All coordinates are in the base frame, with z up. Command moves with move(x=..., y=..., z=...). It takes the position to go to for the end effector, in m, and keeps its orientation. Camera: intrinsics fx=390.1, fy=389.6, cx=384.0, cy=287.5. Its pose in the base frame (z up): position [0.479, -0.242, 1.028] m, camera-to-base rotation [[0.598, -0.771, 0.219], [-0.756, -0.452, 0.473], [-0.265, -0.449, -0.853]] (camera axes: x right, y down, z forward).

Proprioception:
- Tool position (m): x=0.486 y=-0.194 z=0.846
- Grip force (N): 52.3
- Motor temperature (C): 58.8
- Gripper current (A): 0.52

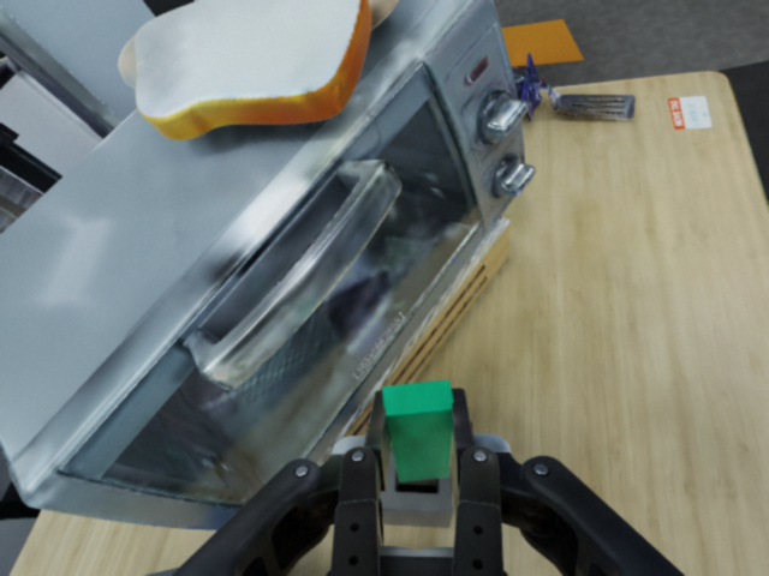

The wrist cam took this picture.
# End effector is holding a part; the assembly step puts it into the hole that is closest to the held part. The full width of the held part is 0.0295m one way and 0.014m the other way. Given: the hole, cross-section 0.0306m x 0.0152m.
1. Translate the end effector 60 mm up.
move(x=0.486, y=-0.194, z=0.906)

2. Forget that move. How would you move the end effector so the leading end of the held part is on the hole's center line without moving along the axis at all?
move(x=0.489, y=-0.187, z=0.845)
